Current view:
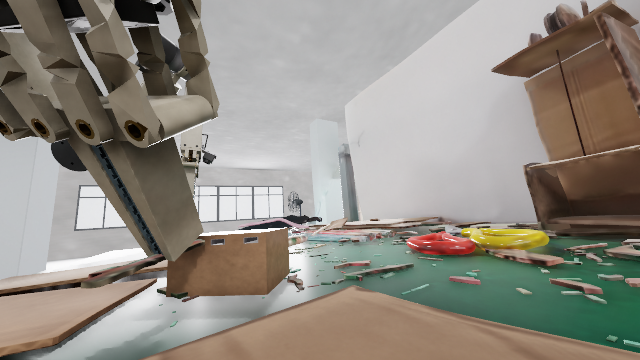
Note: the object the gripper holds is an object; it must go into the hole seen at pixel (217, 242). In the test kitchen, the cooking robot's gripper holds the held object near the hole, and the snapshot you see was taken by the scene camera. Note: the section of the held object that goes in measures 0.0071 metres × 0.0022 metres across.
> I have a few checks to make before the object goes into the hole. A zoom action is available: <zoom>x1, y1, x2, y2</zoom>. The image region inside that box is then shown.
<zoom>140, 190, 240, 290</zoom>
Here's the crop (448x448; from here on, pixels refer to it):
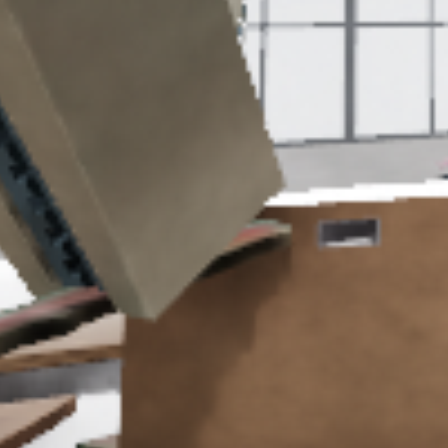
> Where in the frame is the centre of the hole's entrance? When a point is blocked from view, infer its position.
x=348, y=233
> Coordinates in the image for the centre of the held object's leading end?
x=281, y=229
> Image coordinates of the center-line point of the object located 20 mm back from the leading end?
x=158, y=274
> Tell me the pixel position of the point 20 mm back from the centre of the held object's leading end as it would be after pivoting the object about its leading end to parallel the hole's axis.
x=164, y=249
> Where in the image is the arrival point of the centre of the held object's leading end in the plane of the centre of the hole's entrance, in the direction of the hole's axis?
x=287, y=227
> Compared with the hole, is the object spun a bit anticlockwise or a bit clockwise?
clockwise
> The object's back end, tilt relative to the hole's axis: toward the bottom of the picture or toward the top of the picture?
Down
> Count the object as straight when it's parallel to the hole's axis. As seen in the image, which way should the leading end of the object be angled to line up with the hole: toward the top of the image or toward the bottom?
bottom
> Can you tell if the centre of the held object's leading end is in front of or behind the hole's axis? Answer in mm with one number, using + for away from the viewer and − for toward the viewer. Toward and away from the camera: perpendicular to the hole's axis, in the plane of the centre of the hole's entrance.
8.5
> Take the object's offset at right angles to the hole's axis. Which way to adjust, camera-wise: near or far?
Near.
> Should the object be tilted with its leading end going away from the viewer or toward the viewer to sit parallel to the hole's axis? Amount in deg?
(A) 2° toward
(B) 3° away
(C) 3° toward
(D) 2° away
B
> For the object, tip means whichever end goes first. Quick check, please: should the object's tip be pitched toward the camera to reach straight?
No
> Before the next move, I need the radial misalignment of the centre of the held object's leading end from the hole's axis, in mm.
8.7
